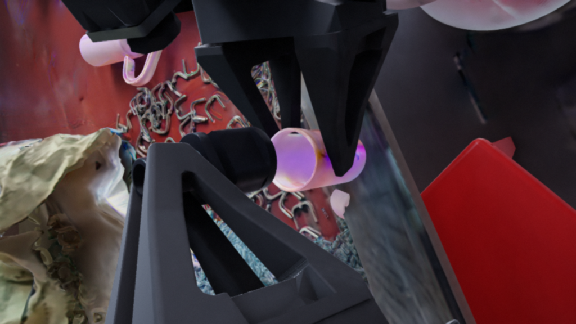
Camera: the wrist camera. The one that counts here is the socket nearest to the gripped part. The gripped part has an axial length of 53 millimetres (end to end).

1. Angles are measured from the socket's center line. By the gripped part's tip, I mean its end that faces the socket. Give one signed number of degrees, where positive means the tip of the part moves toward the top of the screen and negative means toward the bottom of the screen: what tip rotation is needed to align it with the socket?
-6
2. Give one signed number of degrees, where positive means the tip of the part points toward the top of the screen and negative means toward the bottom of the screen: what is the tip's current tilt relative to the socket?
6
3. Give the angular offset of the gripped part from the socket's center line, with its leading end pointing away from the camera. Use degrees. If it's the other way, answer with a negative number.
-9
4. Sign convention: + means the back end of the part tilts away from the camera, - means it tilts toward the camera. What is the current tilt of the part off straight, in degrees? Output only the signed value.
+9
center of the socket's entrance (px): (289, 160)
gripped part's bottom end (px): (255, 158)
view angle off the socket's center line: 33 degrees
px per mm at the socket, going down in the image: 2.1
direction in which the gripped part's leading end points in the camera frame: [0.66, -0.14, 0.74]
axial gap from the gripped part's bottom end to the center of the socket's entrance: 27.6 mm
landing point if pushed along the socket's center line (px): (289, 156)
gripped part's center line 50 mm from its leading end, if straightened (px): (161, 163)
